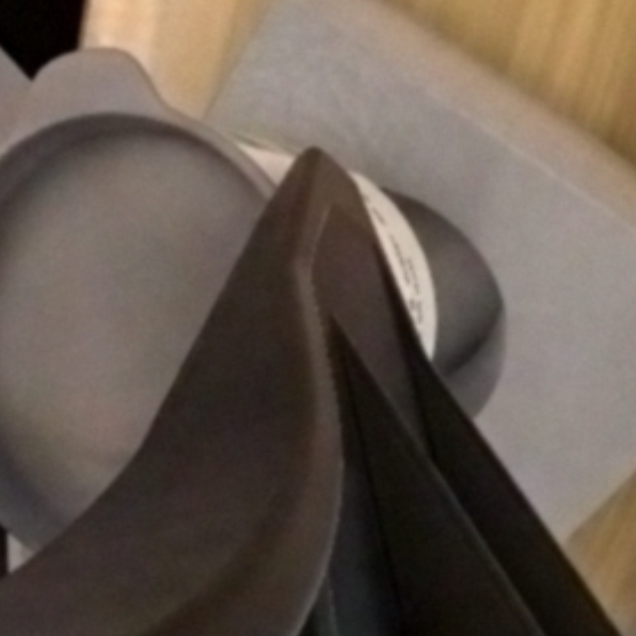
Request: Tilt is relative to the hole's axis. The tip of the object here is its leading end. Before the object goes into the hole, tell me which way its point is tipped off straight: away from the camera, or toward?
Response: Away
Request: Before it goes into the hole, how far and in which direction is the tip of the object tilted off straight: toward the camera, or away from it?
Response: 17° away from the camera
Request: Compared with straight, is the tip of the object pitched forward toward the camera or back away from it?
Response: The tip is pitched back away from the camera.
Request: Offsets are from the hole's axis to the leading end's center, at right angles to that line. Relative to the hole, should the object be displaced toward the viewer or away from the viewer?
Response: Away from the viewer
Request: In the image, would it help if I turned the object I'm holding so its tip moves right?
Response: No
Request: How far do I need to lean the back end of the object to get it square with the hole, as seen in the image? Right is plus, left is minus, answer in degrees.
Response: 18°
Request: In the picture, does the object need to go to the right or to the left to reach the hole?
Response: It needs to go to the right.
